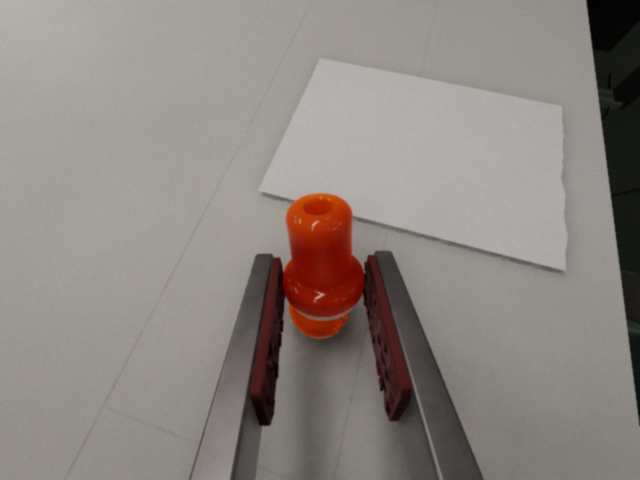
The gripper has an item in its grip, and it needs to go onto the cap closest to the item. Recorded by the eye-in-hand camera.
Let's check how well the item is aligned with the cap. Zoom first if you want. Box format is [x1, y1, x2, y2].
[220, 190, 440, 410]
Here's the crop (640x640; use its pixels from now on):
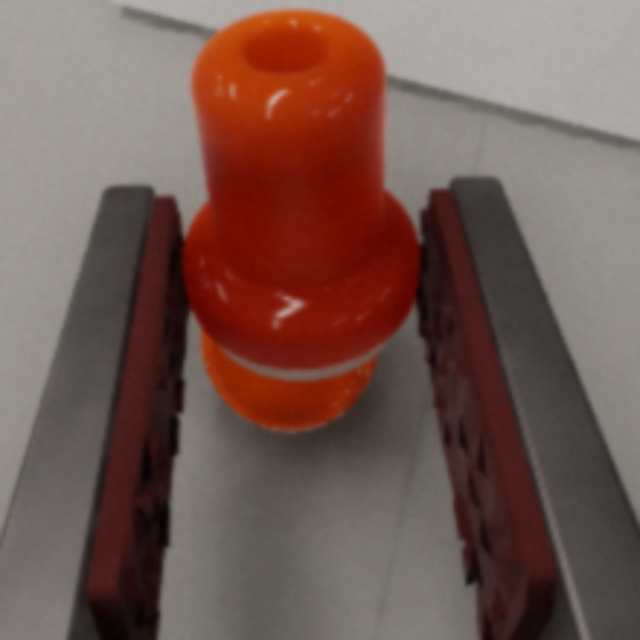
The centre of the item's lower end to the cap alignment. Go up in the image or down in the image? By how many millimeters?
0 mm
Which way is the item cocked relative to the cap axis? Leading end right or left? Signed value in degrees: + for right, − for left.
3
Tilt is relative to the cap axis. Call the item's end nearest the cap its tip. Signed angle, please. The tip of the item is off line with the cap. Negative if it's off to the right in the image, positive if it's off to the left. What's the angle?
-3°
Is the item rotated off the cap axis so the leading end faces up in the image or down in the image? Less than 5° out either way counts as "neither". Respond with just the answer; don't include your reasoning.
Down
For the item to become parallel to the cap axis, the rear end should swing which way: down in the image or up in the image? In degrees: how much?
Down, 29°
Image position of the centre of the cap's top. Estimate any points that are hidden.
(290, 334)
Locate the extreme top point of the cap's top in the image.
(290, 247)
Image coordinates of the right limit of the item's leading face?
(398, 301)
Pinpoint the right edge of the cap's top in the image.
(380, 334)
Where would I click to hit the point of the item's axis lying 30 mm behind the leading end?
(289, 95)
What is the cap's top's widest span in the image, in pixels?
183 px
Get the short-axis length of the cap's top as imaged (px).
177 px
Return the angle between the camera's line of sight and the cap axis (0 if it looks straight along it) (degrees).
8°
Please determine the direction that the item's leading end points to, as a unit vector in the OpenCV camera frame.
[0.06, 0.77, 0.63]
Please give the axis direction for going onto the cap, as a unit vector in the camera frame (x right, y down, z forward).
[0.01, 0.37, 0.93]
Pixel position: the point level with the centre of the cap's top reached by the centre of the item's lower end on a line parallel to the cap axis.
(303, 332)
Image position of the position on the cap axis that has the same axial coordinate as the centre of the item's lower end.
(287, 307)
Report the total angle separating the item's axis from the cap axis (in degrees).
29°
